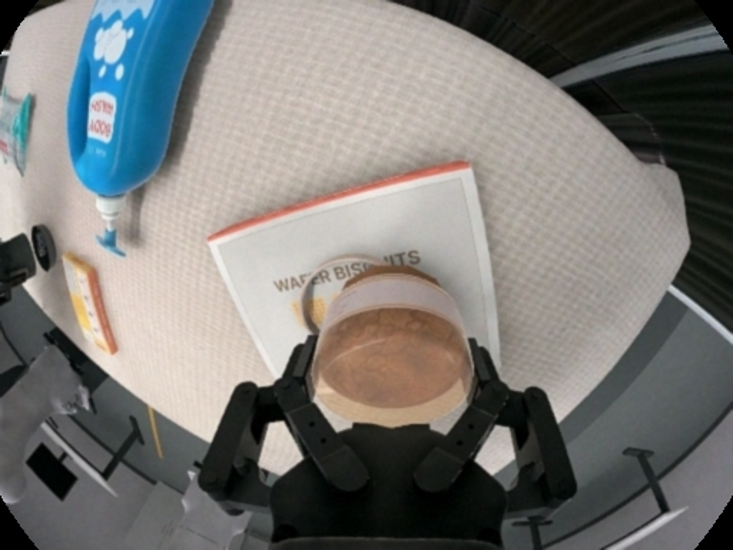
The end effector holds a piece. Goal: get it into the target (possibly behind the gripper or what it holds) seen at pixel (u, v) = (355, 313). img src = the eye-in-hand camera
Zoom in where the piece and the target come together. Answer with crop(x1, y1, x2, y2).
crop(260, 190, 570, 500)
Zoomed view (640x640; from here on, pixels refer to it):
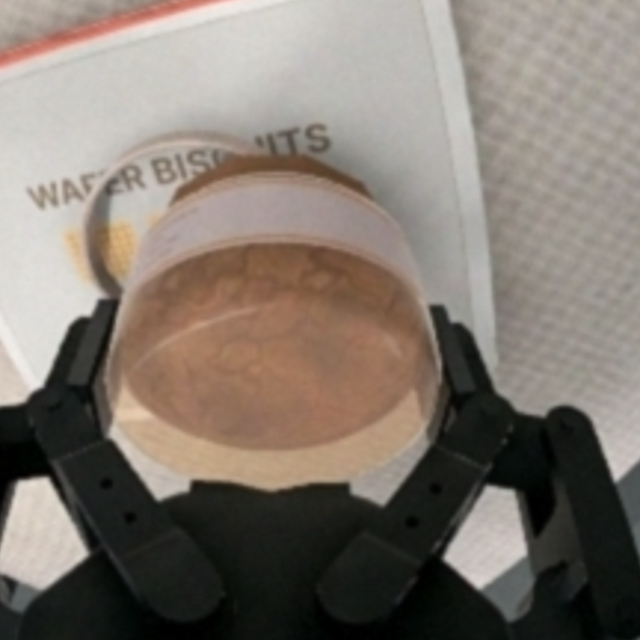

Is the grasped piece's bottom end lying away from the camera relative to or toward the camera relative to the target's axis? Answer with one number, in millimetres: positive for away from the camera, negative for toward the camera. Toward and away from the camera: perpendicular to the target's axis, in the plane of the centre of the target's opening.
-10.5

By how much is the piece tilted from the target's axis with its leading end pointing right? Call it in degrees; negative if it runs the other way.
-4.3

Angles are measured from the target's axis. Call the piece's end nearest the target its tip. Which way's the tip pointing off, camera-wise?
Toward the camera.

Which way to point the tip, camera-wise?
Away from the camera.

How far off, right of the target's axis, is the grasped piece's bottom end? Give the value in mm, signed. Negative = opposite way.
24.5

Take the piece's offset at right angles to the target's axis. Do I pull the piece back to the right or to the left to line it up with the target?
left

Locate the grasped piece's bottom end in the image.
(272, 256)

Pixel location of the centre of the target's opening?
(195, 255)

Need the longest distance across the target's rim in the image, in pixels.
228 px

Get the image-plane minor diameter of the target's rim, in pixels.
191 px

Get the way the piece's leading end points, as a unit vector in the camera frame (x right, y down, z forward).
[0.06, -0.53, 0.84]

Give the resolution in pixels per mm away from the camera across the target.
2.5

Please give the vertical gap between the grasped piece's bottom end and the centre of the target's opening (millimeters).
8.9 mm

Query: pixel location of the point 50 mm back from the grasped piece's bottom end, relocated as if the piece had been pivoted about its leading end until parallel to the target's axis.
(262, 362)

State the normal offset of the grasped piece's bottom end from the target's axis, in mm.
26.6 mm
